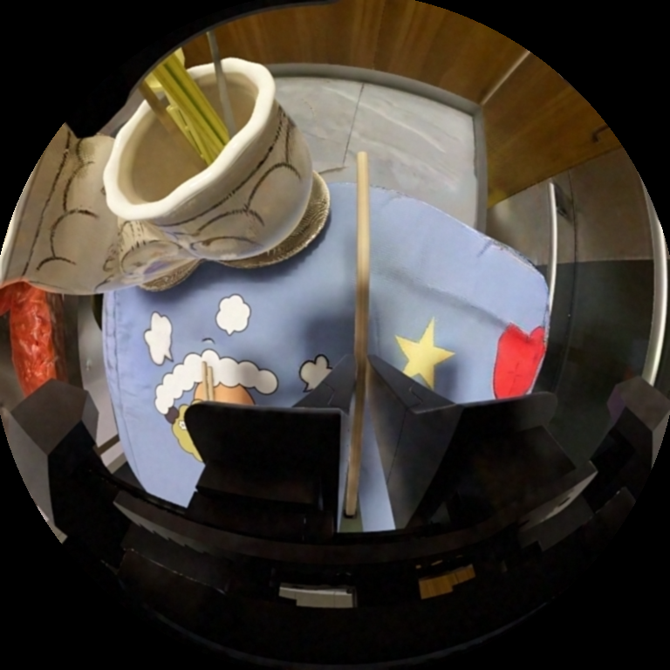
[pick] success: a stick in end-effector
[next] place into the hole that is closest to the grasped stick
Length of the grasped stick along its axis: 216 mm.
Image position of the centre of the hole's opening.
(349, 514)
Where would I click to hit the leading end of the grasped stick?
(350, 512)
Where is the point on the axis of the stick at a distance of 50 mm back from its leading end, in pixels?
(353, 472)
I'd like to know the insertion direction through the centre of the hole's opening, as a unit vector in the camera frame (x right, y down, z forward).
[-0.11, 0.98, 0.16]
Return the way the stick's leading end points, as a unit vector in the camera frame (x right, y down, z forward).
[0.00, 0.96, 0.29]
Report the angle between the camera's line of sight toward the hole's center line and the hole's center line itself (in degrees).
39°
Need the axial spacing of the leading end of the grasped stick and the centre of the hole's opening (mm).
1.5 mm
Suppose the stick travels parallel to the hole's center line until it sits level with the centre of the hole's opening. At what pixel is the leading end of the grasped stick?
(350, 513)
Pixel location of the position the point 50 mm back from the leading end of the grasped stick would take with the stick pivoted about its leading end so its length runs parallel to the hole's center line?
(362, 465)
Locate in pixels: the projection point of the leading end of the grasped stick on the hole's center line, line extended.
(350, 512)
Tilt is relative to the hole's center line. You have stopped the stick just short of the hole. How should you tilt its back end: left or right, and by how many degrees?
Right, 4°
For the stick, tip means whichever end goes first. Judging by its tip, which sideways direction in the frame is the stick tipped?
Right
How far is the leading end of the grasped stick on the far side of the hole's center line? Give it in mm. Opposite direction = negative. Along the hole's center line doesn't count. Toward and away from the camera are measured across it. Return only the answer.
0.7
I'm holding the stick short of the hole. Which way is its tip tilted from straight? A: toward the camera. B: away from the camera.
B
